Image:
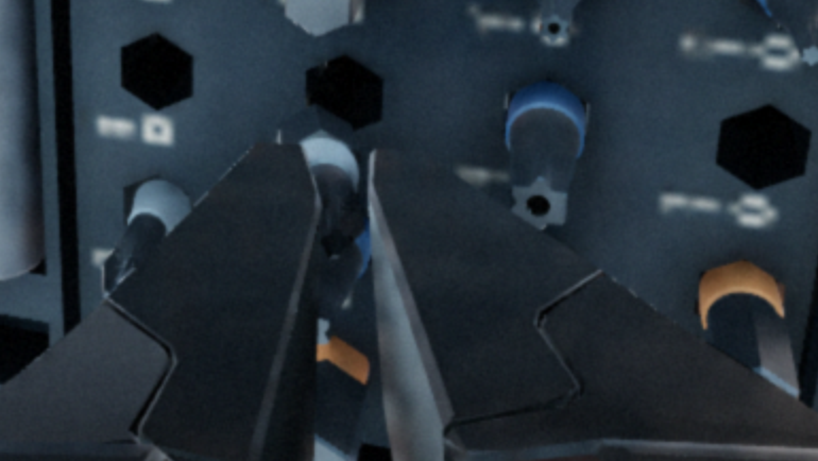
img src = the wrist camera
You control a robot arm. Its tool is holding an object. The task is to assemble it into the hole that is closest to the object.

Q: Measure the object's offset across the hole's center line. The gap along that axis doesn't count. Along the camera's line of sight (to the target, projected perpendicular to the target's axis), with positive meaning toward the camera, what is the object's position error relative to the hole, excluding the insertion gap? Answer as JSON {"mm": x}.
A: {"mm": -3}
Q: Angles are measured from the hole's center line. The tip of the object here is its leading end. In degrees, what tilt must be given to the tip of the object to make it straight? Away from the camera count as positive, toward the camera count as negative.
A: -17°
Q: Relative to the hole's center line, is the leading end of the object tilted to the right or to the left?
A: Left
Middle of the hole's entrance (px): (344, 95)
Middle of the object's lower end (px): (313, 142)
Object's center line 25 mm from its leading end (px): (335, 239)
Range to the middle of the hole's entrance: 12.4 cm
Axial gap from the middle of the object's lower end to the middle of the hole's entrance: 5 mm
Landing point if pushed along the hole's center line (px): (325, 114)
